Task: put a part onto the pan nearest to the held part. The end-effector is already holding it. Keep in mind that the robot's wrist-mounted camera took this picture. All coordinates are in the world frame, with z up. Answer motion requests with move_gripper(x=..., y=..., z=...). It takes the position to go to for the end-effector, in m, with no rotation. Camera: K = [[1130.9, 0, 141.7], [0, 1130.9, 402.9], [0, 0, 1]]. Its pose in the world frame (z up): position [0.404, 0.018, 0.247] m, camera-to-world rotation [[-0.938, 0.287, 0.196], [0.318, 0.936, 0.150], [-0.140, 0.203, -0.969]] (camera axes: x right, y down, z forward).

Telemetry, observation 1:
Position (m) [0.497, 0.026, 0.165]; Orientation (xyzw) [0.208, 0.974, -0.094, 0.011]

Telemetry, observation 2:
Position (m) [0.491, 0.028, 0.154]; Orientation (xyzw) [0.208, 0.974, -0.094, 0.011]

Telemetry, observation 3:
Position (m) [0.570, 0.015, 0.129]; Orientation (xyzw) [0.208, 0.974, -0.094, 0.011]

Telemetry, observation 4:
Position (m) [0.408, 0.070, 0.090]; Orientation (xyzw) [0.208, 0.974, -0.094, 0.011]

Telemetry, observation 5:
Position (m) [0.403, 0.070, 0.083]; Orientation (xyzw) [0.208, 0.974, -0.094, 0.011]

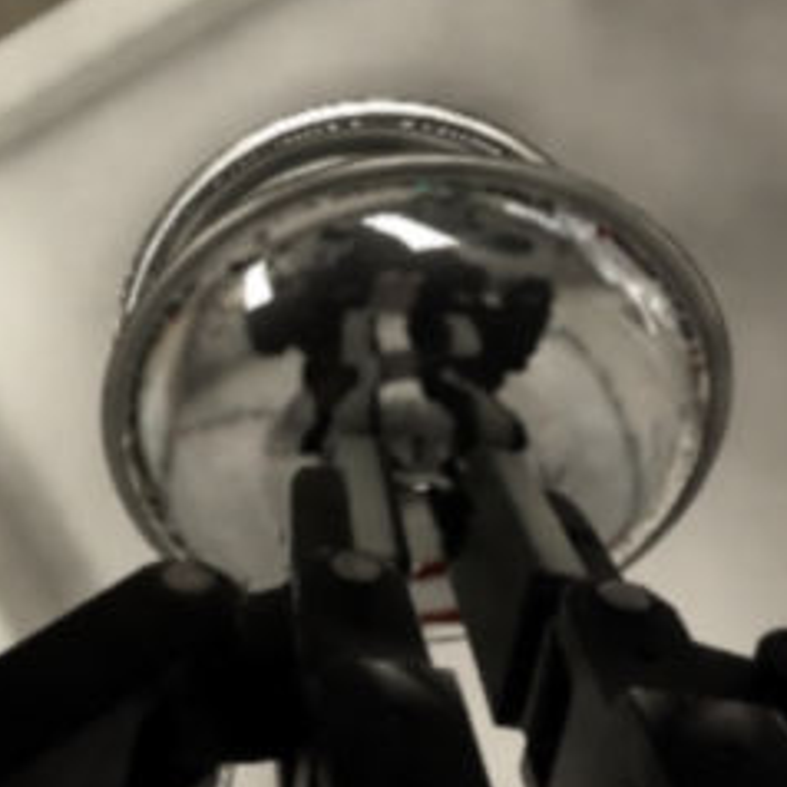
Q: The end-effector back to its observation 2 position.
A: move_gripper(x=0.491, y=0.028, z=0.154)
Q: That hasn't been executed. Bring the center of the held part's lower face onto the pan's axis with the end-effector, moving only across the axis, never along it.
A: move_gripper(x=0.405, y=0.066, z=0.083)
